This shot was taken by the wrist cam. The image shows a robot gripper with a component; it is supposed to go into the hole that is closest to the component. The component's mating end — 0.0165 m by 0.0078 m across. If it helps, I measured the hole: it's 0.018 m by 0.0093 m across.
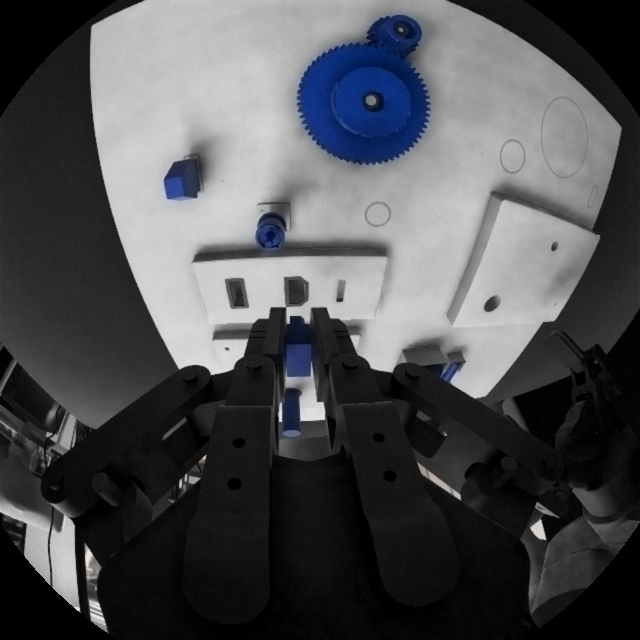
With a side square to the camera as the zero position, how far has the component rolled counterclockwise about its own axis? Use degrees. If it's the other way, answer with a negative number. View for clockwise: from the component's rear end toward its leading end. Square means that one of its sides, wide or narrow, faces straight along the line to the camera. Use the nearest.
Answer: -3
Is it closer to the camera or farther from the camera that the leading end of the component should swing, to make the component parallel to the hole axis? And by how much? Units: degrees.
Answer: 8° closer
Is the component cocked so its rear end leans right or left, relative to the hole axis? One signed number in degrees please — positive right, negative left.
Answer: 1
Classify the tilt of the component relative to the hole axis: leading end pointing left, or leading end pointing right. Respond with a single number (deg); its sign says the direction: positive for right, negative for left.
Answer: -1
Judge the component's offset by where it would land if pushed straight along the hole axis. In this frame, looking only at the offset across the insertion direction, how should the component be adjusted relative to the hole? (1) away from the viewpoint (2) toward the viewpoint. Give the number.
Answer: 2
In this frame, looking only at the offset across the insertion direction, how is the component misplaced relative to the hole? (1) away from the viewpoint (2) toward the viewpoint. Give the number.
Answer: 1
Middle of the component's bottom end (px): (296, 328)
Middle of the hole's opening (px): (296, 292)
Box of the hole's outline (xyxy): [288, 280, 304, 303]
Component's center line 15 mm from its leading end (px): (297, 346)
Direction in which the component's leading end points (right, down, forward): [-0.10, -0.57, 0.81]
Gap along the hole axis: 27.5 mm
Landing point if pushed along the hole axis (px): (295, 297)
